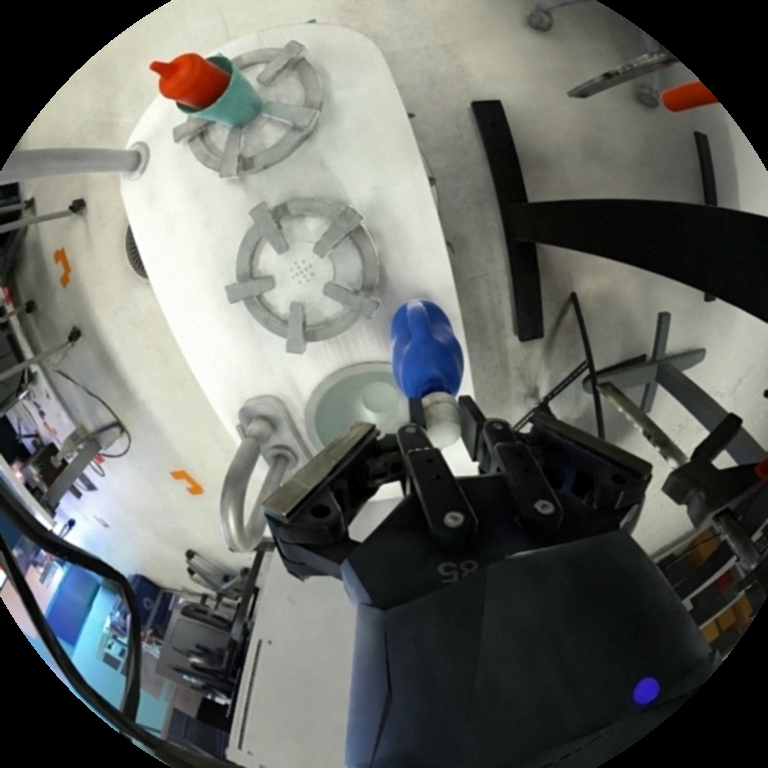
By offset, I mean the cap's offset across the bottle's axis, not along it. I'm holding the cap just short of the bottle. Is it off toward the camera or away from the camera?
It's off away from the camera.
